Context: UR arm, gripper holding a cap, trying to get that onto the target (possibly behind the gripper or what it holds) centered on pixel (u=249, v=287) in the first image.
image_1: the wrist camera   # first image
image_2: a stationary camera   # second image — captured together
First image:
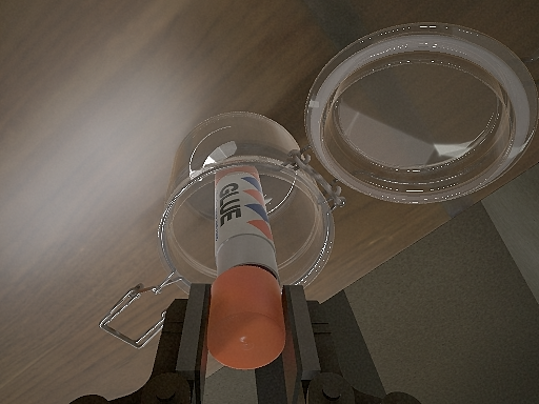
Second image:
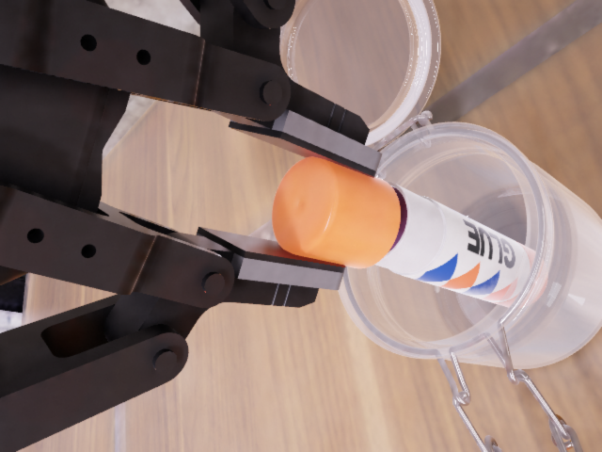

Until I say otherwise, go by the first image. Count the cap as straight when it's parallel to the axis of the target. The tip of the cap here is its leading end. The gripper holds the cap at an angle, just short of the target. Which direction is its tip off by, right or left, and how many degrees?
Right, 3 degrees

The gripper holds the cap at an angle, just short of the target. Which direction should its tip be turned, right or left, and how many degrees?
Left, 3 degrees

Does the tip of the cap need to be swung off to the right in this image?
No.

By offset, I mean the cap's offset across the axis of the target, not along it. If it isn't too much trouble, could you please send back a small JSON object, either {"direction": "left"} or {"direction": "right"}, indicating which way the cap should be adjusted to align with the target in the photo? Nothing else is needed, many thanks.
{"direction": "right"}

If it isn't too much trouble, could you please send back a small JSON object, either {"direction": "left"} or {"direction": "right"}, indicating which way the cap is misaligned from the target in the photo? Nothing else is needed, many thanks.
{"direction": "left"}

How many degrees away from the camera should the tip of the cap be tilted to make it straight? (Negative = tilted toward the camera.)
-4°
